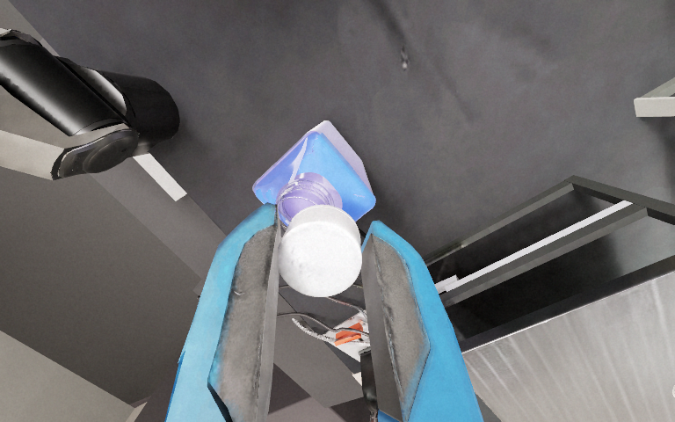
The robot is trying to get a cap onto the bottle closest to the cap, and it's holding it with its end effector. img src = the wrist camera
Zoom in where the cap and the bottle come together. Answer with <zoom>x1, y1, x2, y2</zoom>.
<zoom>240, 120, 410, 290</zoom>
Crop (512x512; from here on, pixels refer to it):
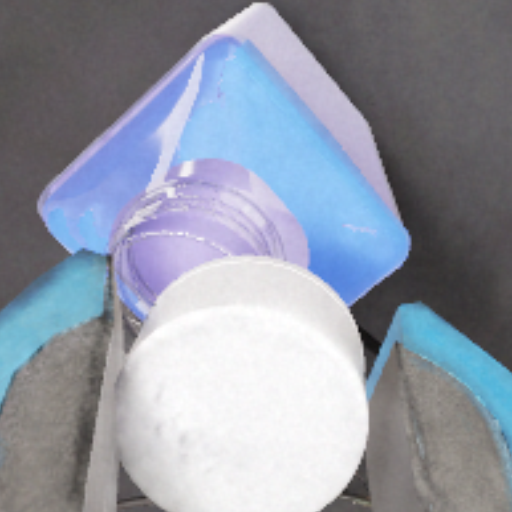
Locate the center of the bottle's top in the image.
(177, 311)
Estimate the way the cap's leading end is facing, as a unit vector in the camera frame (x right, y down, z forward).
[0.02, -0.31, 0.95]
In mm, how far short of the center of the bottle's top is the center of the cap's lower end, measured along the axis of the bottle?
8.8 mm
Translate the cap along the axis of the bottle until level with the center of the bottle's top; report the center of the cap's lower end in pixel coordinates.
(254, 337)
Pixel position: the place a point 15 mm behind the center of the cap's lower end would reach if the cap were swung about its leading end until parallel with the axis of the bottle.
(242, 411)
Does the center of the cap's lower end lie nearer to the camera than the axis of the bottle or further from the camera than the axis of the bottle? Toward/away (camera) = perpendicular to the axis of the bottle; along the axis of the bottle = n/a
further
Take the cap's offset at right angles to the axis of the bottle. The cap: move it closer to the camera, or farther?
Closer
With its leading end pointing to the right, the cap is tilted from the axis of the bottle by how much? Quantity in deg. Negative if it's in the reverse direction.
2
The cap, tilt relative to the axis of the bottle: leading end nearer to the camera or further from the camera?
further
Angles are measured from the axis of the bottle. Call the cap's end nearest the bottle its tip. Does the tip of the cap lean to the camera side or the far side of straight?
It leans to the far side, by 7°.
